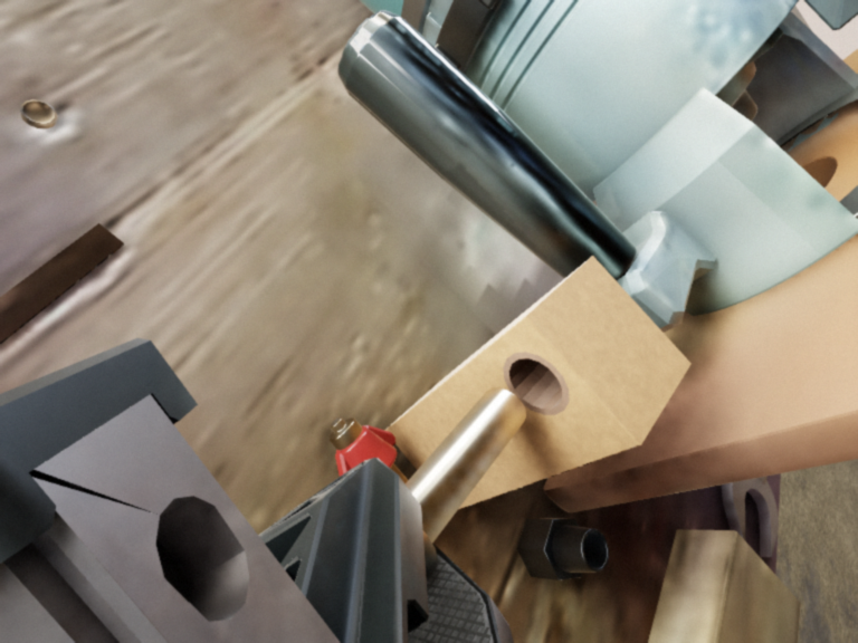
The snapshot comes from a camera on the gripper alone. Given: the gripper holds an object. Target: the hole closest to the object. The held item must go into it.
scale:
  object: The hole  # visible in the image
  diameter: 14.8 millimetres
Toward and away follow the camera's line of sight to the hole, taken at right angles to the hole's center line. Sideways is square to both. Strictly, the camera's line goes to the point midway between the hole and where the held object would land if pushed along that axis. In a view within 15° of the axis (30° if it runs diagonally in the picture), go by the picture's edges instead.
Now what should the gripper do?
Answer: Tilt the object's rear end 3.0° left, pivoting on its leading end. Move the object 1.7 mm right and 7.4 mm to the near side. Then guide it straight in.
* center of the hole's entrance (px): [534, 384]
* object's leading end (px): [506, 405]
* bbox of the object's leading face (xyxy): [485, 386, 527, 423]
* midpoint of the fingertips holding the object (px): [408, 503]
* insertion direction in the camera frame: [0.63, -0.48, 0.61]
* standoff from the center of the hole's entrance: 5.3 mm
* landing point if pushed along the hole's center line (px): [517, 393]
